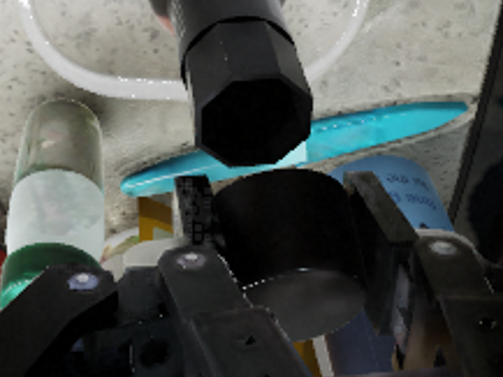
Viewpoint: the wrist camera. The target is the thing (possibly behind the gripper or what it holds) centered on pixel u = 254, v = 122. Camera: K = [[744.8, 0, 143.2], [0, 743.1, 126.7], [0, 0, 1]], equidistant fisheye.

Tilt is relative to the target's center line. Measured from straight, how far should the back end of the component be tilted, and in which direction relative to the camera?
7°, toward the camera
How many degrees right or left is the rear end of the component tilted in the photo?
3° left.
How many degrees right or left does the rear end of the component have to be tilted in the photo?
3° right.
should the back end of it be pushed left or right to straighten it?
right
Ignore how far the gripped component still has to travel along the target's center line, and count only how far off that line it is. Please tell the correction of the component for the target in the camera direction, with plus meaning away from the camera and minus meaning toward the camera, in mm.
-15.5 mm
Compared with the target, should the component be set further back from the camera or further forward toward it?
Further forward
